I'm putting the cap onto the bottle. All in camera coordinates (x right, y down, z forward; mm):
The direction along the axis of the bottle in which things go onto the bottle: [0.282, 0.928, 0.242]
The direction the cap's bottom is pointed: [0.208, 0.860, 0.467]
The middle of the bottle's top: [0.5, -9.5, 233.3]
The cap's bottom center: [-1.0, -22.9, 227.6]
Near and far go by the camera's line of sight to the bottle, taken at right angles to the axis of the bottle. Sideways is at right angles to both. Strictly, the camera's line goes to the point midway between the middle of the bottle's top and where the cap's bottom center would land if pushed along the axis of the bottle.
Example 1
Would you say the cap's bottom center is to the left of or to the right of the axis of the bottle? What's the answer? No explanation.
Right
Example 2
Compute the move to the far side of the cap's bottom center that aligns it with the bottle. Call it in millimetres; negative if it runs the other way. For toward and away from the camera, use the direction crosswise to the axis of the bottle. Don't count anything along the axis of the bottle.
2.2
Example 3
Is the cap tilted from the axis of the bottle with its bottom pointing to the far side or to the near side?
Far side
